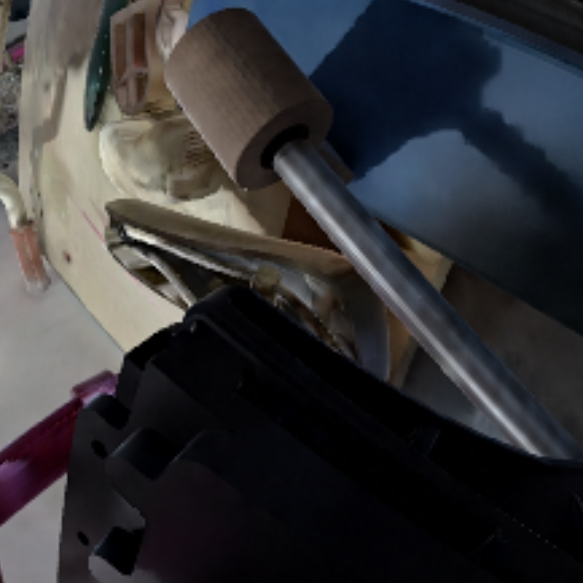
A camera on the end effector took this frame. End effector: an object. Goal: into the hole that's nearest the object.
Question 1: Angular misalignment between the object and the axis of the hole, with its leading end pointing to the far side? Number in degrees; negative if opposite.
9
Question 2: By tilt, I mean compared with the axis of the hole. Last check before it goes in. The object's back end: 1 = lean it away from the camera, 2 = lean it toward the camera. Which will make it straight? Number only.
1
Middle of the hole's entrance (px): (284, 146)
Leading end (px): (289, 153)
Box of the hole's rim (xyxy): [259, 123, 309, 168]
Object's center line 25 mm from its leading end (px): (329, 201)
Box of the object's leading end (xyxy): [271, 136, 307, 170]
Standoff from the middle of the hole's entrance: 1.7 mm
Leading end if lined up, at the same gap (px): (287, 150)
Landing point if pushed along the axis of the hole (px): (286, 149)
